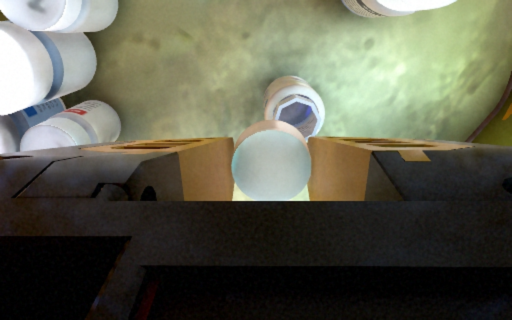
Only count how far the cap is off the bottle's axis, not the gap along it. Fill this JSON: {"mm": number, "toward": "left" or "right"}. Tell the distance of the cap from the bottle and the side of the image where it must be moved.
{"mm": 12.1, "toward": "right"}
